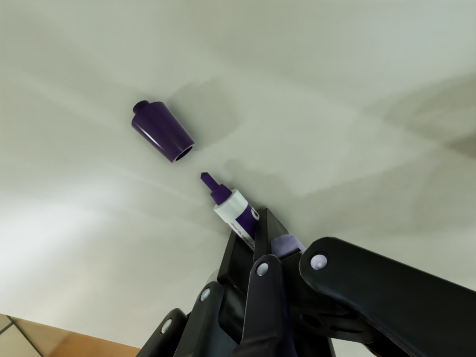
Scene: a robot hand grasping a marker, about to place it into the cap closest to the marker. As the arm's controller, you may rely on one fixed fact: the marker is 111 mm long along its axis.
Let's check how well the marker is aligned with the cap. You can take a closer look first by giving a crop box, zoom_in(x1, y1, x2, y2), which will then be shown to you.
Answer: zoom_in(140, 120, 250, 230)
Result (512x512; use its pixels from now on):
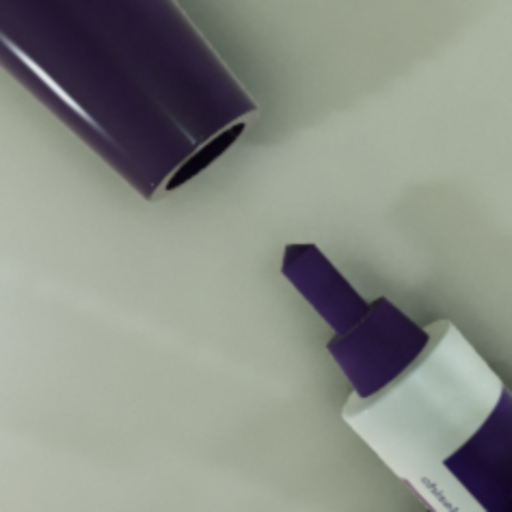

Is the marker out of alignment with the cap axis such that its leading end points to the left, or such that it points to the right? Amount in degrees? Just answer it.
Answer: 1 degree right
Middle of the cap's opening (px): [206, 156]
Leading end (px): [285, 244]
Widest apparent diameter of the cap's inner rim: 104 px
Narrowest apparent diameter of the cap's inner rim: 17 px
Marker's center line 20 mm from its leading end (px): [399, 371]
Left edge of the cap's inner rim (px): [166, 190]
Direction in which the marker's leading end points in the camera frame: [-0.64, -0.75, -0.16]
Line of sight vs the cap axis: 81 degrees
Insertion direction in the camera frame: [-0.65, -0.74, -0.17]
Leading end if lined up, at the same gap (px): [286, 243]
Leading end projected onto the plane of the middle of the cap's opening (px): [206, 159]
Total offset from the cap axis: 1.7 mm
